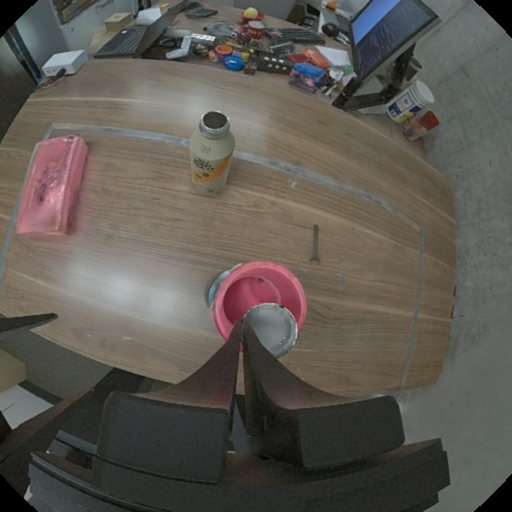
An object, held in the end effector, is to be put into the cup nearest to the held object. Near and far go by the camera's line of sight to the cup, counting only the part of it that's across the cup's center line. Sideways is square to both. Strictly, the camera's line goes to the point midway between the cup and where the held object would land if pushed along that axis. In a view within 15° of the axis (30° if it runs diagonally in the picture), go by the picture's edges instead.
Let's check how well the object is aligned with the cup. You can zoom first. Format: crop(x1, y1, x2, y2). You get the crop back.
crop(150, 230, 350, 430)
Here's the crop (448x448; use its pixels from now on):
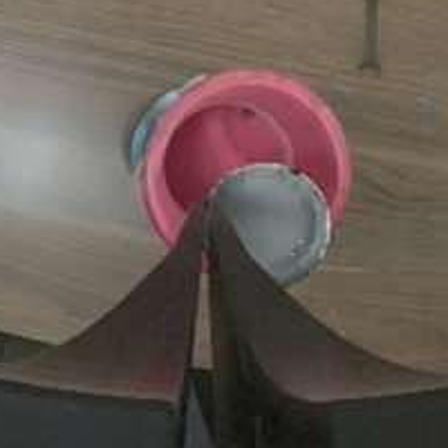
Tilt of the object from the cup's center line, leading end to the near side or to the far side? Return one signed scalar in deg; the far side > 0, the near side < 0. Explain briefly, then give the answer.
If it were straight, the object would be seen about 19° from end-on
It's seen about 11° from end-on
Its rear end leans 19 - 11 = 8° to the near side, so its leading end points to the far side
Final answer: +8
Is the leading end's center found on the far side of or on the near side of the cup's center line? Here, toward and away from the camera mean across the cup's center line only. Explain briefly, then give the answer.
Leading end at (259, 221), cup at (253, 178)
Gap along the axis ≈ 6.5 mm
Pushed straight in, it lands at (254, 217)
Its miss has a component of 21.2 px to the far side
Scale that way ≈ 2.96 px/mm
Offset = 21.2 / 2.96 = 7.2 mm
Final answer: Far side
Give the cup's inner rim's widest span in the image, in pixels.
184
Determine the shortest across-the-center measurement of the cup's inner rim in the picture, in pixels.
177
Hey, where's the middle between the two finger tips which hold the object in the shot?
(205, 209)
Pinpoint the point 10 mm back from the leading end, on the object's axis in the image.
(264, 226)
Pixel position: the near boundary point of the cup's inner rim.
(173, 129)
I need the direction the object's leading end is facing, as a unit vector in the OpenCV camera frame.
[-0.09, 0.16, 0.98]
